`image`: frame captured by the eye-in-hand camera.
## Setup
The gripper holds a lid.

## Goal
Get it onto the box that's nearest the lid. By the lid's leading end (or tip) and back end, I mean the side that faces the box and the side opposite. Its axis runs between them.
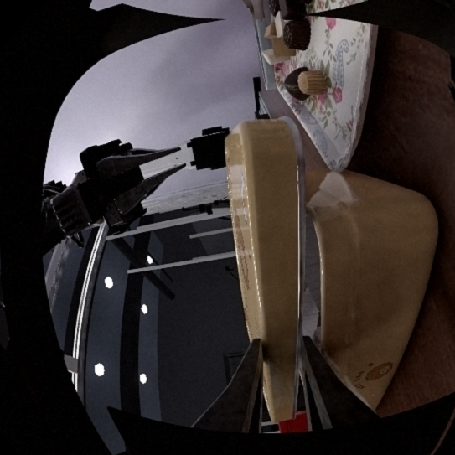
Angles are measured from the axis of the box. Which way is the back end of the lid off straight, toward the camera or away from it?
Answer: Toward the camera, by 8.4°.
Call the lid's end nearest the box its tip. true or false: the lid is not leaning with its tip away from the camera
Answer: false
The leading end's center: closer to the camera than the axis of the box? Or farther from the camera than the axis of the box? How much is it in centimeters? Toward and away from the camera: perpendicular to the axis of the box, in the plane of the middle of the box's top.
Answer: Can't tell exactly from this view: somewhere between 2.10 cm closer and 0.10 cm farther. A closer look or another angle would help.
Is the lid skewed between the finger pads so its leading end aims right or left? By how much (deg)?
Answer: right, 76.2°
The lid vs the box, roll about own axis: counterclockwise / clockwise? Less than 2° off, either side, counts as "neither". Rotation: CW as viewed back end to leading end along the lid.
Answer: neither
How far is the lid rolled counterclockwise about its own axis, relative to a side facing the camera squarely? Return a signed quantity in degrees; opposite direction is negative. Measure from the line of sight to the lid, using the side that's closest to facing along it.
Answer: -35.8
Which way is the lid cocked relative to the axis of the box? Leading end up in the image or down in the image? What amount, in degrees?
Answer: up, 0.9°
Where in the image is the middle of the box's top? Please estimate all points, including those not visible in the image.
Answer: (298, 320)
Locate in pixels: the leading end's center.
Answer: (270, 285)
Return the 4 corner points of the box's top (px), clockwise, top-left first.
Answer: (270, 172), (319, 219), (316, 435), (292, 343)
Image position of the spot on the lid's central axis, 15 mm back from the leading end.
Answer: (247, 289)
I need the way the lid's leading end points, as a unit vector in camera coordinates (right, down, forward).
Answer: [0.97, -0.14, 0.19]
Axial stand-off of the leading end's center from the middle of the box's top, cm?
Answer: 1.51 cm
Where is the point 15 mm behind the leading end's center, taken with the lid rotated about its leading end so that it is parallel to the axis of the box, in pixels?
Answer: (247, 289)
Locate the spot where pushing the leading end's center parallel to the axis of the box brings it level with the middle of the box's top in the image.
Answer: (292, 281)
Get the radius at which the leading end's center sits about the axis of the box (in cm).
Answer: 3.03 cm
